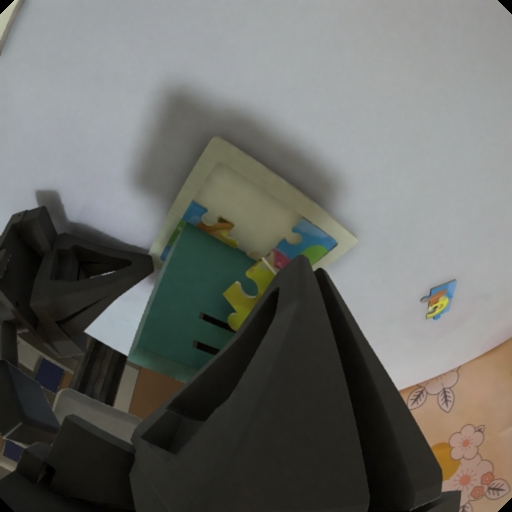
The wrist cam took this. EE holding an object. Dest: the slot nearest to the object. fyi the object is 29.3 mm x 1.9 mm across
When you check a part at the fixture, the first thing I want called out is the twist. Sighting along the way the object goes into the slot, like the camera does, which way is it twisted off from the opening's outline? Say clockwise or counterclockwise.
clockwise

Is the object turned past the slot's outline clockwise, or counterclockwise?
clockwise

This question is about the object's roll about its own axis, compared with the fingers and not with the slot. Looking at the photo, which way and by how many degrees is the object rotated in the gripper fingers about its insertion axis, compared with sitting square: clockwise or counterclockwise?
clockwise, 25°

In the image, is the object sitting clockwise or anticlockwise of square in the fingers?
clockwise

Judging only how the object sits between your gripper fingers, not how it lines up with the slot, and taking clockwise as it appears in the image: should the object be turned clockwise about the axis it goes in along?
No
